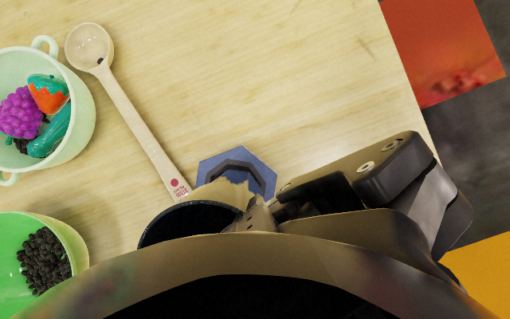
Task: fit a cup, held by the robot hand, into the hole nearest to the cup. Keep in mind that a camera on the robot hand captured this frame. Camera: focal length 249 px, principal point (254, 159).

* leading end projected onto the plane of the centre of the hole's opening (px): (239, 191)
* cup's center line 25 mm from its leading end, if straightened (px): (232, 197)
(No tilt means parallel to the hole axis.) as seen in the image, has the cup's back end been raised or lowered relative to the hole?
it's been lowered.
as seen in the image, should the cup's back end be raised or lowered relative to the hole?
it should be raised.
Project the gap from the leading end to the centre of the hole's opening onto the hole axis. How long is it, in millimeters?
Unclear when looking along the axis: about 0 to 29 mm. A look from the side would help.
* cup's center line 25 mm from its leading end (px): (232, 201)
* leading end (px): (236, 193)
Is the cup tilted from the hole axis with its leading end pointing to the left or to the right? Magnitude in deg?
2° left
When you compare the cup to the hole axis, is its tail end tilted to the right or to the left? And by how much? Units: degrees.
2° right
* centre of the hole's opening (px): (234, 190)
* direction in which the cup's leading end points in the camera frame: [0.05, -0.17, 0.98]
